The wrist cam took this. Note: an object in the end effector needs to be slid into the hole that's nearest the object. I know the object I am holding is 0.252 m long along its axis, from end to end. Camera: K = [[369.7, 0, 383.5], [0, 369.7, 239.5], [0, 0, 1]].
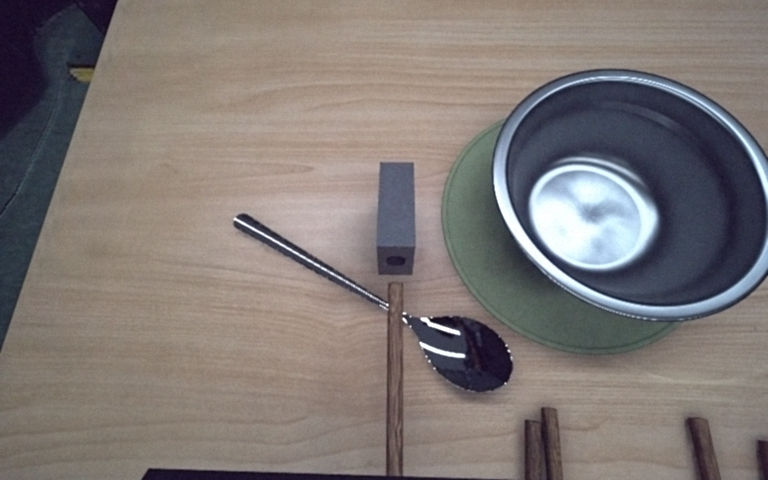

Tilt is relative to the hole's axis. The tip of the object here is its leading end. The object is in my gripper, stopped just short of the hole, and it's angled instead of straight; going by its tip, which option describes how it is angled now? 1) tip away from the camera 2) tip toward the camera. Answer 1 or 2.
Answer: 2
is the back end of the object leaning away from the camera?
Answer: yes
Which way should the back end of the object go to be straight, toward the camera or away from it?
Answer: Toward the camera, by 6°.
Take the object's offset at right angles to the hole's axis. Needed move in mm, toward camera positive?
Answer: 3 mm
